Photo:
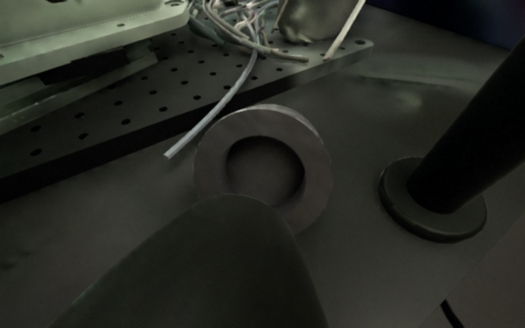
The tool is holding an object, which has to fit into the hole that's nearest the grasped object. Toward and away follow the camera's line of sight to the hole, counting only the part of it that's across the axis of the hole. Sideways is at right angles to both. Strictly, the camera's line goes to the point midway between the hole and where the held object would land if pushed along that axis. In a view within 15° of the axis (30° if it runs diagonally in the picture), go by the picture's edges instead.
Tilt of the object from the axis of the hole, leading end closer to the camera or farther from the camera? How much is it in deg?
closer, 8 deg
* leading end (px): (238, 236)
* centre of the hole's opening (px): (259, 180)
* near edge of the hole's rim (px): (276, 138)
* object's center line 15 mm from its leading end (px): (219, 301)
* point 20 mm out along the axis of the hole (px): (249, 205)
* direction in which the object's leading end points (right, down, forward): [0.11, -0.45, 0.89]
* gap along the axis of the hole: 34.6 mm
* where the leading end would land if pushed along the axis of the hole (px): (260, 180)
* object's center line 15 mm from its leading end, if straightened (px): (216, 290)
